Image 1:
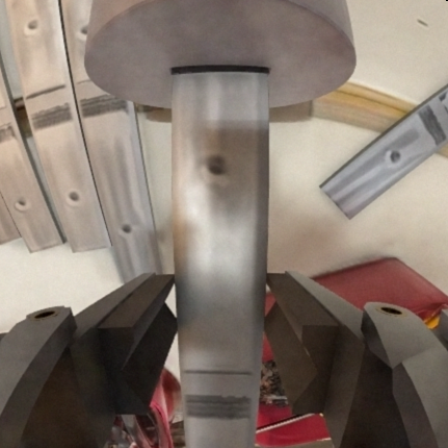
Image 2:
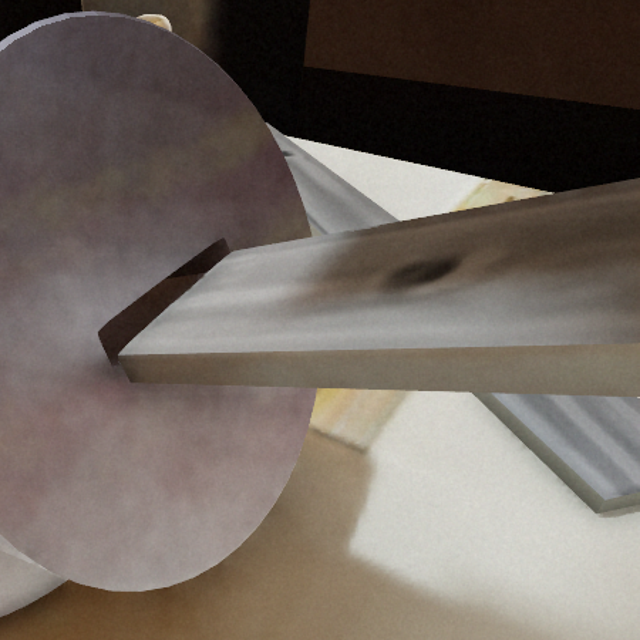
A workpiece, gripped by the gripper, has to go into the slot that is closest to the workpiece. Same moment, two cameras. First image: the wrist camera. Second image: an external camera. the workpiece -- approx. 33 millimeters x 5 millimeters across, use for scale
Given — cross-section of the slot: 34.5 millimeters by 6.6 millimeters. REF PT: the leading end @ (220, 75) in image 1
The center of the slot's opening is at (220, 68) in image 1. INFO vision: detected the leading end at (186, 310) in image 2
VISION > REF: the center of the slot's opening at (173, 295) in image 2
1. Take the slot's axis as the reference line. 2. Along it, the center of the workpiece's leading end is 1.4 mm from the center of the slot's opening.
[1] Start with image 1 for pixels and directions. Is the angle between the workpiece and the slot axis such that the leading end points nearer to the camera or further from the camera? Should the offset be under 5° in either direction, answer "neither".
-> neither
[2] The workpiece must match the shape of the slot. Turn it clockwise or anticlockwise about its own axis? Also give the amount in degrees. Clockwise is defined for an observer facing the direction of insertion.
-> Clockwise, 3°
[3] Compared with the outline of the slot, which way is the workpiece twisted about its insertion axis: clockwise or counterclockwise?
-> It's twisted counterclockwise.
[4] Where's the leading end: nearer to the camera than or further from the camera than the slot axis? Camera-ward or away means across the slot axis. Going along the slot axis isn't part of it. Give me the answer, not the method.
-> Further
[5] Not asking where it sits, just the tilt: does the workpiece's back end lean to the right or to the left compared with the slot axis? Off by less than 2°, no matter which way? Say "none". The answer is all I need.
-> none
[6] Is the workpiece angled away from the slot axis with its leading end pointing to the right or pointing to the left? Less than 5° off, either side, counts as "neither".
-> neither
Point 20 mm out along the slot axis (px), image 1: (221, 115)
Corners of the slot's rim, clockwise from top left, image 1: (168, 67), (272, 67), (269, 74), (171, 75)
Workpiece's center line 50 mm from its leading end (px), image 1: (220, 200)
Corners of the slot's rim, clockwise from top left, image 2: (95, 330), (223, 234), (236, 267), (113, 369)
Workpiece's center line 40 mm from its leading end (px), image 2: (454, 284)
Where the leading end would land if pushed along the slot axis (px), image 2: (179, 310)
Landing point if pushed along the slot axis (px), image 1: (220, 72)
